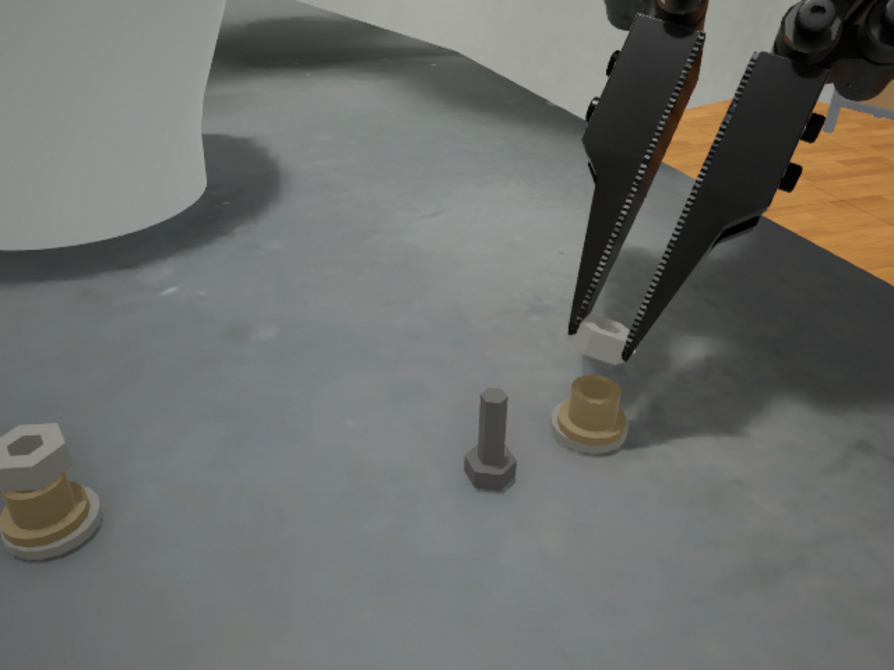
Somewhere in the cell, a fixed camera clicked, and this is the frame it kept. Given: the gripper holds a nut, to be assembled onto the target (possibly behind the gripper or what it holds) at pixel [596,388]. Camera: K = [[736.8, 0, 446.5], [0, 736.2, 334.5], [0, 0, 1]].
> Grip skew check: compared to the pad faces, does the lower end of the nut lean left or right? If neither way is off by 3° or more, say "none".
none

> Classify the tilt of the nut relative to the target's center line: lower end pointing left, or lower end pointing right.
left

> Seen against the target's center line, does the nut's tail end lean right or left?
right

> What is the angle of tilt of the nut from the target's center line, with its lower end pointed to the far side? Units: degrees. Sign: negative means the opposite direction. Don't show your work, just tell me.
-14

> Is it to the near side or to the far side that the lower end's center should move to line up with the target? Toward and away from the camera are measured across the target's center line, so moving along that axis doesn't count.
near side

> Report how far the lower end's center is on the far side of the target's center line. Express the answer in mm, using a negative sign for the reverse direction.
1.4

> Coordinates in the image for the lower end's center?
(597, 349)

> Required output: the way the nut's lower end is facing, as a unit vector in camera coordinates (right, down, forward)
[-0.29, 0.89, 0.35]

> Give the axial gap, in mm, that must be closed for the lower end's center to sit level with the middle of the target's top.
8.5 mm

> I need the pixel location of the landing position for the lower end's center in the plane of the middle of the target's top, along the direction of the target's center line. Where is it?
(592, 384)

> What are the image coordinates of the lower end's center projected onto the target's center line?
(601, 353)
